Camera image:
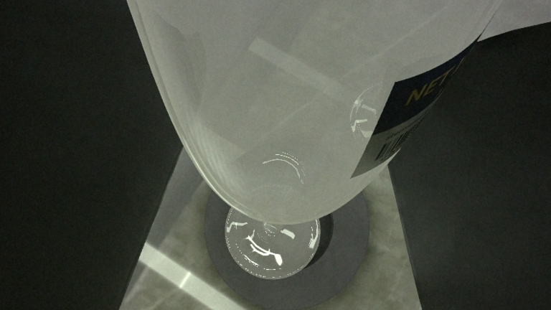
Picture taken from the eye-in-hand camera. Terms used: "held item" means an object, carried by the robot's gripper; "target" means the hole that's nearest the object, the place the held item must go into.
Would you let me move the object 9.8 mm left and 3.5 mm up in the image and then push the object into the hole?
Not yet. That move goes the wrong way. Tilt the object's rear end 3° left and 14° down in the image, pivoting on its leading end. Move the object 9.8 mm right and 3.5 mm up in the image. Then guide it straight in.
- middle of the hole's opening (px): (286, 223)
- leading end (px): (272, 228)
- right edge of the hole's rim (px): (333, 223)
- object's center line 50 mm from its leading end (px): (275, 212)
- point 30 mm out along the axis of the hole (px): (287, 225)
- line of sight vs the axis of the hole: 3°
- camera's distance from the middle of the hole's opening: 24.6 cm
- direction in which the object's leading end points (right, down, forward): [-0.03, 0.39, 0.92]
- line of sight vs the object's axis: 11°
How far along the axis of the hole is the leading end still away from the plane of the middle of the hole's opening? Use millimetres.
Can't tell exactly when looking along the axis: roughly 0 to 12 mm. A look from the side would settle it.
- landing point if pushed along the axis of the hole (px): (273, 228)
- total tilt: 14°
